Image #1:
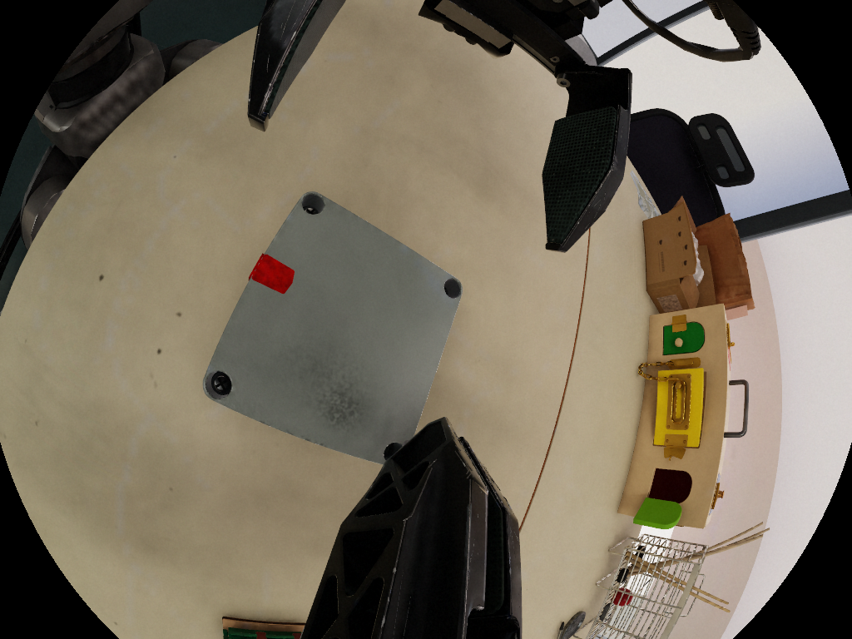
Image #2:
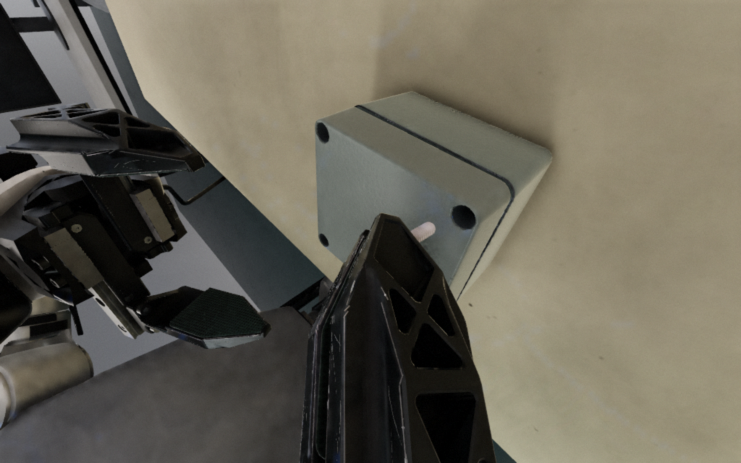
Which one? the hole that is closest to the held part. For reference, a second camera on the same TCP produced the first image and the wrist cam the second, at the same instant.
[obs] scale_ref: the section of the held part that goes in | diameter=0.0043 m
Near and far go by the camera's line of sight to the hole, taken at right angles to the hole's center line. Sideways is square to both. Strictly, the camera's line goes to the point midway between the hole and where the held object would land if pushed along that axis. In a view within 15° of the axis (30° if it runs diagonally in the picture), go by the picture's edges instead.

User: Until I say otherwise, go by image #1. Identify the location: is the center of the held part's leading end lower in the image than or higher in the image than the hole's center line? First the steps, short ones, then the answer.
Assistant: Leading end at (406, 445), hole at (394, 453)
Gap along the axis ≈ 9.2 mm
Pushed straight in, it lands at (394, 439)
Its miss has a component of 12.1 px toward the top of the picture
Scale that way ≈ 2.76 px/mm
Offset = 12.1 / 2.76 = 4.4 mm
Final answer: Higher
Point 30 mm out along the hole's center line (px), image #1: (441, 479)
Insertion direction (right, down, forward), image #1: [-0.51, 0.13, 0.85]
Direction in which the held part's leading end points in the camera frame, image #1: [-0.56, 0.18, 0.81]
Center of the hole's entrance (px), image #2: (462, 217)
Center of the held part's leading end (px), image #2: (431, 227)
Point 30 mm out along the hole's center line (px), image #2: (400, 268)
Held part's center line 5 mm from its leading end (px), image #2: (420, 233)
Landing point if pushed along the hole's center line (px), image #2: (447, 214)
